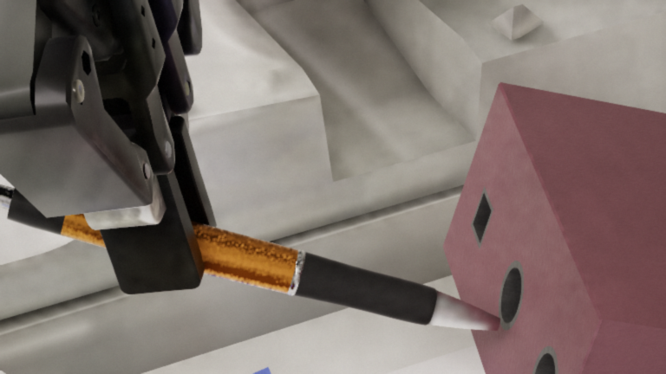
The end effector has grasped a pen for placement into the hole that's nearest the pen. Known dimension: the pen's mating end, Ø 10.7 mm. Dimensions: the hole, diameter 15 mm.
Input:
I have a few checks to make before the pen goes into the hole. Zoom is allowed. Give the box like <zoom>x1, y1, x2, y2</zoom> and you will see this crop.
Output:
<zoom>350, 144, 580, 374</zoom>
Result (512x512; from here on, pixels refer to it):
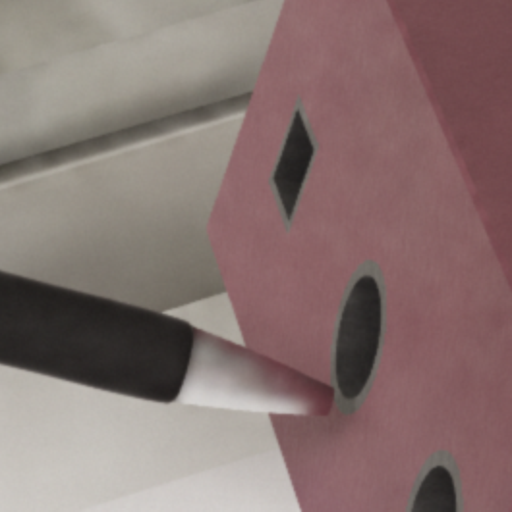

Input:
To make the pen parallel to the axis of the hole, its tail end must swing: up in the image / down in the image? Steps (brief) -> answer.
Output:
Leading end at (330,401)
30 mm back along its center line: (86,339)
If it were straight, that would be at (89,363)
The difference has a component of 23.5 px up in the image
At about 8.52 px/mm, that's 23.5 / 8.52 = 2.8 mm
Its tail end leans asin(2.8 / 30) = 5° that way, so its leading end points down in the image
Answer: down

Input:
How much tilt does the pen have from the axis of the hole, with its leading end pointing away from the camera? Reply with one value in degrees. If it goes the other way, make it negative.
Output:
-9

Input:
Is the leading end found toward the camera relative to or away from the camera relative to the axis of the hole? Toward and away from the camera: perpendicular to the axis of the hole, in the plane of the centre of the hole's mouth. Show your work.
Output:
Leading end at (330,401), hole at (358,337)
Gap along the axis ≈ 3.8 mm
Pushed straight in, it lands at (360,406)
Its miss has a component of 13.2 px toward the camera
Scale that way ≈ 2.8 px/mm
Offset = 13.2 / 2.8 = 4.7 mm
Answer: toward

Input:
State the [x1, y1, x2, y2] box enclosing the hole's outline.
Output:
[335, 275, 381, 399]

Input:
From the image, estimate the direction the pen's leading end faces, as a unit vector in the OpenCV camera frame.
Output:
[0.96, 0.25, 0.09]

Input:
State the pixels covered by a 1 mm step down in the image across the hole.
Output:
8.4
